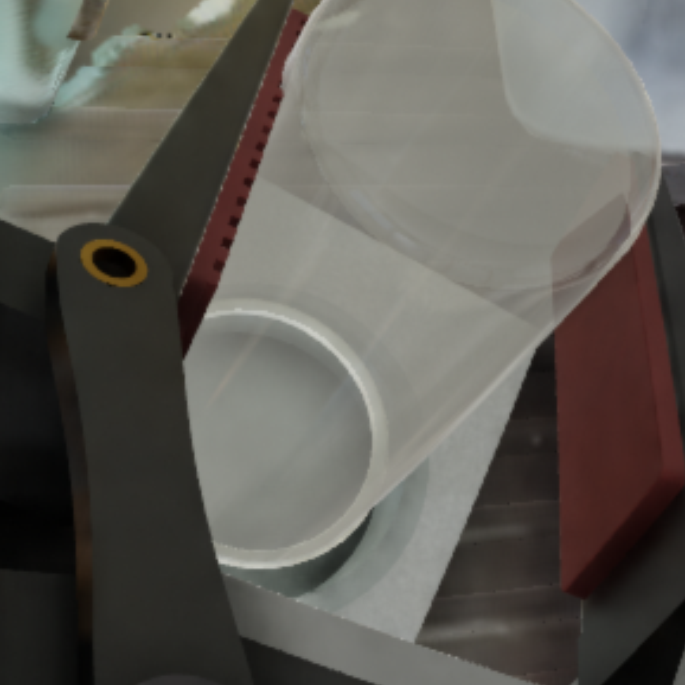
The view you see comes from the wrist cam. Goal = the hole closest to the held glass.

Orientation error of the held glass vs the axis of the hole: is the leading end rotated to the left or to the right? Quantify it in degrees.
left, 1°
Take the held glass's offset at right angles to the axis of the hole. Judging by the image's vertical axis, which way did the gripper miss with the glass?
Up
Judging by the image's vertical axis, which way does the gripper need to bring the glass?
Down
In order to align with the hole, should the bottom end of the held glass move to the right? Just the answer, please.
yes
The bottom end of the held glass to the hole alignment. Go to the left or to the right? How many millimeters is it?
right, 4 mm
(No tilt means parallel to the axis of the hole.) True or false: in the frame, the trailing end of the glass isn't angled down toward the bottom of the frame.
True
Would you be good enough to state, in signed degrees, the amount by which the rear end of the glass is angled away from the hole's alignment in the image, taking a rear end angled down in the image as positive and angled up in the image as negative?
-6°
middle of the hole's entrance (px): (261, 450)
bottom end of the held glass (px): (250, 431)
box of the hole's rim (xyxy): [110, 306, 406, 601]
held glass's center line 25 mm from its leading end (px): (281, 390)
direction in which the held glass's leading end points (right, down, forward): [-0.21, 0.50, 0.84]
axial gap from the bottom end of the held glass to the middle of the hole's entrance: 5 mm
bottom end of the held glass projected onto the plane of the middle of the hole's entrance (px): (245, 436)
